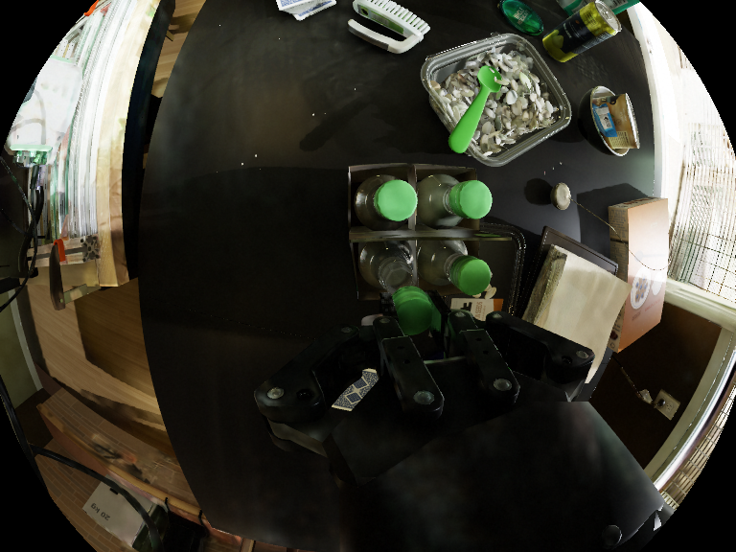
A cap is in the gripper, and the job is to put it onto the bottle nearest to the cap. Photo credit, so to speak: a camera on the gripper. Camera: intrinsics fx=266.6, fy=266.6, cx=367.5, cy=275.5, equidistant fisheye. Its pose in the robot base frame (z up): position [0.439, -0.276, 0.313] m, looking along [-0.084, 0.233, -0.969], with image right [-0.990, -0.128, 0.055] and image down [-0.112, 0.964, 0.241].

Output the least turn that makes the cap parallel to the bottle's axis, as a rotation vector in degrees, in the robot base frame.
[9, 1, 0]
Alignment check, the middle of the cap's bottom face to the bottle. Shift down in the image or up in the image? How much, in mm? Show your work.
Leading end at (408,303), bottle at (400,282)
Gap along the axis ≈ 5.6 mm
Pushed straight on, it lands at (406,300)
Its miss has a component of 18.4 px down in the image
Scale that way ≈ 1.48 px/mm
Offset = 18.4 / 1.48 = 12.4 mm
Answer: 12.4 mm up
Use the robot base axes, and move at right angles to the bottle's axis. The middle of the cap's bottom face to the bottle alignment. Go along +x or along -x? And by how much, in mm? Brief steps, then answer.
Move right ≈ -4.4 mm, along [-0.99, -0.13, 0.00]
Move down in the image ≈ -12.4 mm, along [-0.13, 0.99, 0.00]
x: -4.4 × -0.99 + -12.4 × -0.13 = 6.0 mm
Answer: 6.0 mm +x
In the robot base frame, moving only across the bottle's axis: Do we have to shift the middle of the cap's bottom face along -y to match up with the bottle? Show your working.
Move right ≈ -4.4 mm, along [-0.99, -0.13, 0.00]
Move down in the image ≈ -12.4 mm, along [-0.13, 0.99, 0.00]
y: -4.4 × -0.13 + -12.4 × 0.99 = -11.7 mm
Answer: Yes
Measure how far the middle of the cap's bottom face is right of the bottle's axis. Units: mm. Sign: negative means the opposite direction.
4.4
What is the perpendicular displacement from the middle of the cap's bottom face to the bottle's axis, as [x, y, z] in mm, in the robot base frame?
[6.0, -11.7, 0.0]
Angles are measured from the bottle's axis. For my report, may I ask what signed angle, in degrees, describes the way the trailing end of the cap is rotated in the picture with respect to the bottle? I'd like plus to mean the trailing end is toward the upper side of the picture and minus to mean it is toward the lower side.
-9°
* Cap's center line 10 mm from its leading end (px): (411,311)
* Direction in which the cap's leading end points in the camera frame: [-0.05, -0.39, 0.92]
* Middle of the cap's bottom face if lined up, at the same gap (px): (402,284)
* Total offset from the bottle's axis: 13.1 mm
